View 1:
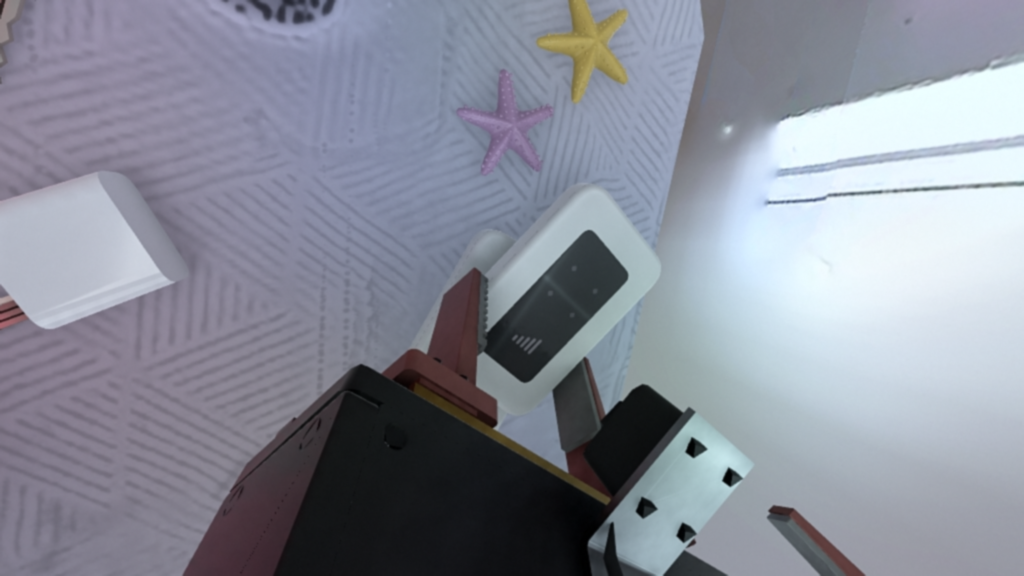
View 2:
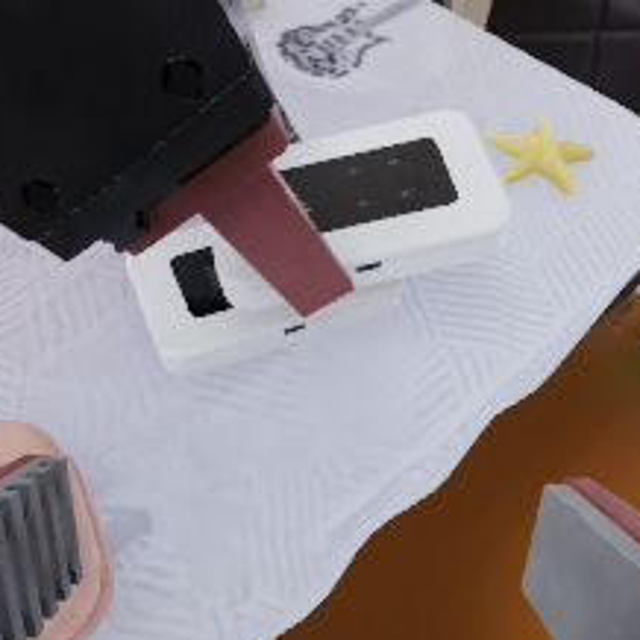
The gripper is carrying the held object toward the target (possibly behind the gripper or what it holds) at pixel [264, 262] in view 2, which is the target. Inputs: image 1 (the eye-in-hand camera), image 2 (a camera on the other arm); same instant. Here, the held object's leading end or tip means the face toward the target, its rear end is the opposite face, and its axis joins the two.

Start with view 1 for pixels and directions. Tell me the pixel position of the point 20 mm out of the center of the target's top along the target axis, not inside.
(503, 358)
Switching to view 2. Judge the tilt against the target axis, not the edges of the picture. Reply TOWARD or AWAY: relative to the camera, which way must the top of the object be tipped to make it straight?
AWAY
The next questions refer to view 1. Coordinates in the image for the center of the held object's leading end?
(543, 298)
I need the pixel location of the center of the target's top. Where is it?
(489, 343)
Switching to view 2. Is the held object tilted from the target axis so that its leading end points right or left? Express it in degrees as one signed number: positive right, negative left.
6
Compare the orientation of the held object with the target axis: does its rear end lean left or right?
Left
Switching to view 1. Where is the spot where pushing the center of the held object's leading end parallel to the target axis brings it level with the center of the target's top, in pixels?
(532, 292)
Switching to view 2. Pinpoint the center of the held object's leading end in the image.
(349, 224)
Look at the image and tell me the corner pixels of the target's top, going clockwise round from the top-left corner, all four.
(120, 245), (348, 182), (412, 280), (162, 360)
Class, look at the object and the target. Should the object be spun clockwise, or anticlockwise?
anticlockwise
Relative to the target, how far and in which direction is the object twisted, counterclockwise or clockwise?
It's twisted 12° clockwise.
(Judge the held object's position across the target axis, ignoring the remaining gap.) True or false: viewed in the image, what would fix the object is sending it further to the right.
False
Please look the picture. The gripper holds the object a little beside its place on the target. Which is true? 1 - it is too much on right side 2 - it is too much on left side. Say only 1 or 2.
1
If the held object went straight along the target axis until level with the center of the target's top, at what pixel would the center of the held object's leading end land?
(346, 252)
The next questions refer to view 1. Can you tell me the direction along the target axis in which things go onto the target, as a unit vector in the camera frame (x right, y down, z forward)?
[-0.36, -0.19, 0.91]
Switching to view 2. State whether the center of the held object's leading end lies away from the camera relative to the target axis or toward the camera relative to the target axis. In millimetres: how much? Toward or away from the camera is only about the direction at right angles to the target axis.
6.1 mm away
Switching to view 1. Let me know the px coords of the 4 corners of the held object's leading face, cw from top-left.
(580, 173), (650, 263), (512, 406), (422, 338)
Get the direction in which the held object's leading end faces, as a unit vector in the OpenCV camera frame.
[-0.30, -0.30, 0.91]
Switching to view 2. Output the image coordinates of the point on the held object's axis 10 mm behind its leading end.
(349, 200)
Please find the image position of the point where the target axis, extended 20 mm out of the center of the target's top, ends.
(260, 216)
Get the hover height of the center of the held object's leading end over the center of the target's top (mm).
12.4
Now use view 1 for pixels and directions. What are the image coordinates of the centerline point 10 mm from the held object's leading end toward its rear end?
(552, 306)
